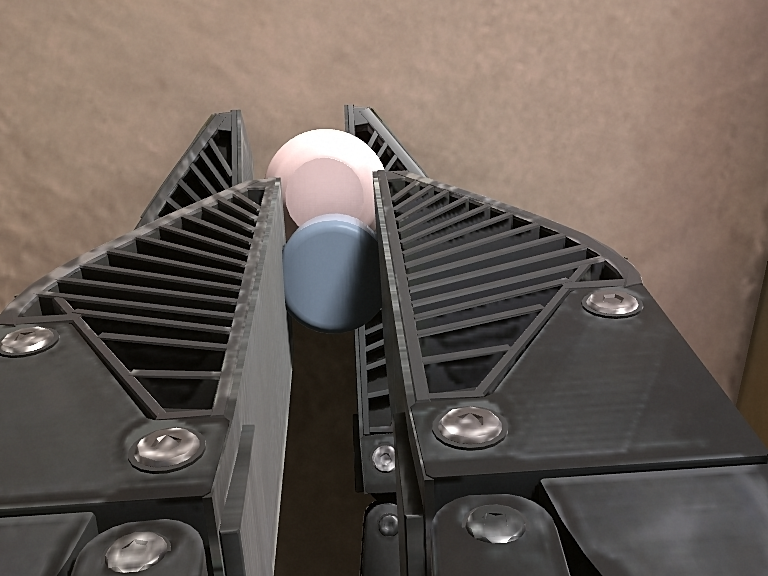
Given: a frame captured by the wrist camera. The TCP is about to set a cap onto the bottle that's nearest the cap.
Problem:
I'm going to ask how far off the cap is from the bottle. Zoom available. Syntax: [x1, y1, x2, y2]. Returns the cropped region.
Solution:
[180, 60, 540, 420]
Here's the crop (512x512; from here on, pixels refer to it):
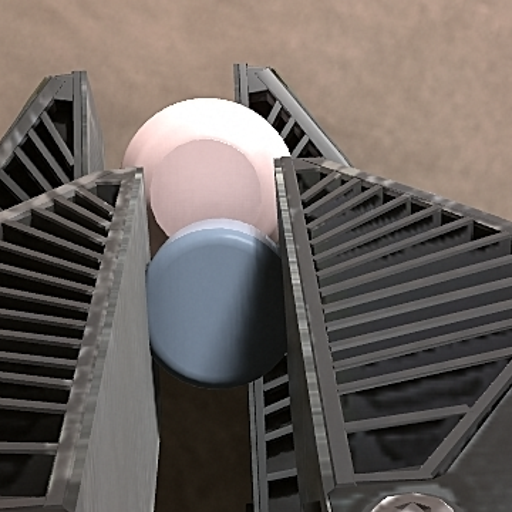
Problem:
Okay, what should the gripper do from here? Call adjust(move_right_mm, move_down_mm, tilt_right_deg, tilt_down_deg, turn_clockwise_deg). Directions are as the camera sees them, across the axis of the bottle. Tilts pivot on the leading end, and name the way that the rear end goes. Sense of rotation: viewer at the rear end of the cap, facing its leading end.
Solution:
adjust(-1.4, -9.8, 1, 0, 0)
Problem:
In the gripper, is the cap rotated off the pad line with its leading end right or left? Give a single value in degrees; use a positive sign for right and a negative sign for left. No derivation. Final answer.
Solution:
0
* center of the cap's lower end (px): (220, 290)
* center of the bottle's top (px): (205, 195)
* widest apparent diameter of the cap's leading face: 147 px
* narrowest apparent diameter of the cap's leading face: 144 px
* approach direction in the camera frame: [-0.05, -0.15, 0.99]
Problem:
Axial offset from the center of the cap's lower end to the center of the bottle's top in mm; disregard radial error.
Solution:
Unclear from nearly end-on: probably 0 to 13 mm. A side view would help.
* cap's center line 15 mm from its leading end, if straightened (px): (219, 311)
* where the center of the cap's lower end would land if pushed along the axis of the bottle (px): (220, 289)
